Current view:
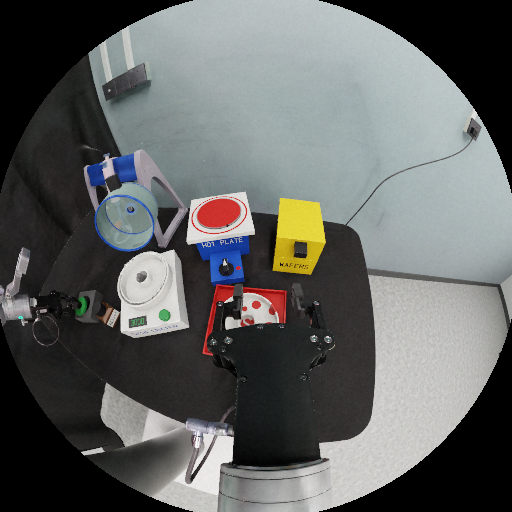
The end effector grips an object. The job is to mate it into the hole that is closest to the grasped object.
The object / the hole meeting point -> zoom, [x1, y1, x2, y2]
[40, 250, 140, 350]
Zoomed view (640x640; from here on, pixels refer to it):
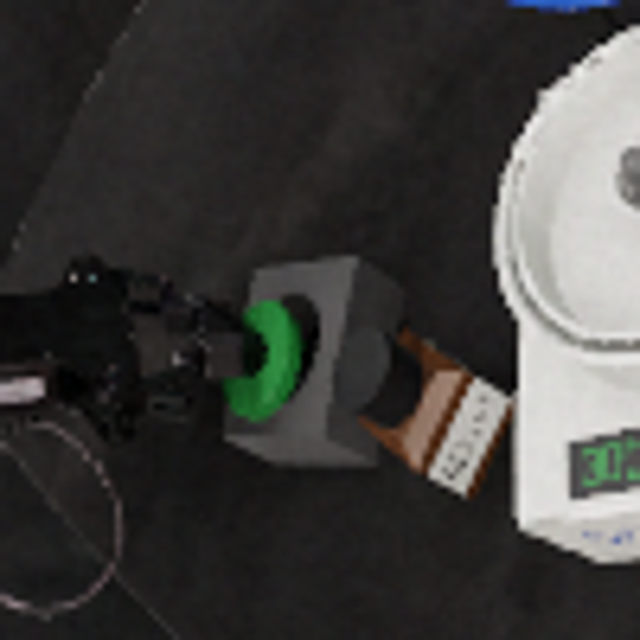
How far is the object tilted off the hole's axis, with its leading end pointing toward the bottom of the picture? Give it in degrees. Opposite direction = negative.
-1
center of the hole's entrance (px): (282, 349)
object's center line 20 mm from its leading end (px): (236, 345)
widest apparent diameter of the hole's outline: 120 px
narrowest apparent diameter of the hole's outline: 66 px
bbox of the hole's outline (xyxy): [247, 292, 320, 407]
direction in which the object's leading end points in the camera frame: [0.01, 0.56, 0.83]
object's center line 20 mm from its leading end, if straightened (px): (236, 344)
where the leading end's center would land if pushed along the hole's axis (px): (273, 366)
